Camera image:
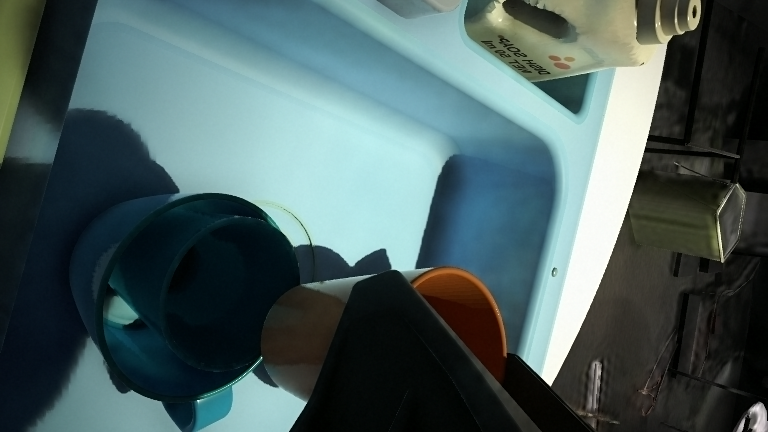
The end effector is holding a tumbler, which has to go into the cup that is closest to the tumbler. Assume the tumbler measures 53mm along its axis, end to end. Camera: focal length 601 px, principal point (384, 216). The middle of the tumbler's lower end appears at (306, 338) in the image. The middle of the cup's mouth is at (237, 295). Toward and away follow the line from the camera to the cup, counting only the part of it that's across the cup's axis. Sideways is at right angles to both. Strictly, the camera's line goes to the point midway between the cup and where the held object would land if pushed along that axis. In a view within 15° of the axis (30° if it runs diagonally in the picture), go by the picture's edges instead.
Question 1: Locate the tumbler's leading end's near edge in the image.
(263, 319)

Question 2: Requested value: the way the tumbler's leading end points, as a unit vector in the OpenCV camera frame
[-0.67, 0.05, 0.74]

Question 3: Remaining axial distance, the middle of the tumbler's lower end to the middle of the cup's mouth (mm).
6 mm

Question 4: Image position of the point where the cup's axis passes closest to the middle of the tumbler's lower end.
(250, 301)

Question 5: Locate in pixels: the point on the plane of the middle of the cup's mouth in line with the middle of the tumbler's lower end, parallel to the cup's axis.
(293, 331)

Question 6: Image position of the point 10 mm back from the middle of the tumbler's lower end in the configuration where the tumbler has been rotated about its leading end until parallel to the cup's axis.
(330, 349)

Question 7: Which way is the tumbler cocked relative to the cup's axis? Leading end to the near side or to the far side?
far side

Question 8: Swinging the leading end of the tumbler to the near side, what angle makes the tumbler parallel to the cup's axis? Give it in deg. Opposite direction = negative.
8.8

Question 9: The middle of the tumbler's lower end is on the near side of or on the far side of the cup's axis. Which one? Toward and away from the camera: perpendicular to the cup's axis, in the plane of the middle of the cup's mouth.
far side

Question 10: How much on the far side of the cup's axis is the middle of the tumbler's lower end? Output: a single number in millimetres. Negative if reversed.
23
